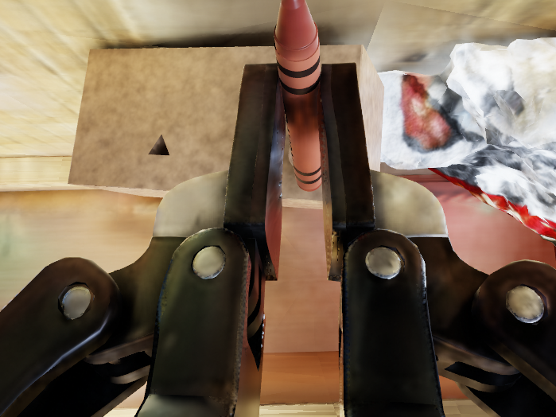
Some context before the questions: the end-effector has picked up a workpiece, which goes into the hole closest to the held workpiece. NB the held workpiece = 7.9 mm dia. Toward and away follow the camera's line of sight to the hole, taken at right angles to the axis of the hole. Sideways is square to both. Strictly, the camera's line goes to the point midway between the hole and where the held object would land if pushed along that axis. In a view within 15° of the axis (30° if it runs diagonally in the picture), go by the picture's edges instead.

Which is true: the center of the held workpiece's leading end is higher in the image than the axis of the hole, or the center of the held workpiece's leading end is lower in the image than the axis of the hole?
lower
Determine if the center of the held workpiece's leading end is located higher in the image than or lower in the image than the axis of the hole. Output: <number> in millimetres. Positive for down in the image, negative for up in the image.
5.9
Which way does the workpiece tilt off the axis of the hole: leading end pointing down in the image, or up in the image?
down
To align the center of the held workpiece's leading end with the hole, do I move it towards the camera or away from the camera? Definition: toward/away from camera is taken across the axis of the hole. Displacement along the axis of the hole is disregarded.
away
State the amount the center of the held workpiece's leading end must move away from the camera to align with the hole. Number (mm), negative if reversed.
6.4
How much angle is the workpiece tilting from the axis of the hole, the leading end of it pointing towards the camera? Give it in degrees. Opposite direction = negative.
-6
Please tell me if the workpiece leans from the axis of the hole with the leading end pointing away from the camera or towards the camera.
away
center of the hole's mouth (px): [303, 154]
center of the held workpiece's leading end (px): [309, 179]
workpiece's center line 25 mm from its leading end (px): [306, 146]
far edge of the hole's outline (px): [290, 147]
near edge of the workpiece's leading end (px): [320, 186]
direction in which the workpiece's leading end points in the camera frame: [0.06, 0.43, 0.90]
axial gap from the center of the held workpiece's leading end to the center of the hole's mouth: 3.5 mm
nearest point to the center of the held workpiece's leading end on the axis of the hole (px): [299, 152]
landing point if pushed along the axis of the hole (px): [312, 181]
